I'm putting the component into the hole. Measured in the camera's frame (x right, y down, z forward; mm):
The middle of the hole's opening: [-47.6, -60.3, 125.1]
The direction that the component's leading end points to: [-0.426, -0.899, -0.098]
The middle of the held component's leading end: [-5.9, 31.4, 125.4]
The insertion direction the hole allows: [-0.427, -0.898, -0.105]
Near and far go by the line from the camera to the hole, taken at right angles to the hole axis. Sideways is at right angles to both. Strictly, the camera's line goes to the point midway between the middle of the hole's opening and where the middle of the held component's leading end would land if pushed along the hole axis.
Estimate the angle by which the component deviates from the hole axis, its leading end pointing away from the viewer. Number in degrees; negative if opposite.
0
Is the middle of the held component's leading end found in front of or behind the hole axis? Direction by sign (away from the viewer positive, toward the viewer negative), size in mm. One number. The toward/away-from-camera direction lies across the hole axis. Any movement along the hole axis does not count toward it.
-9.9
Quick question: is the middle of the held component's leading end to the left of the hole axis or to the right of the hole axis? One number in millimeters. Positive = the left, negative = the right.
3.1
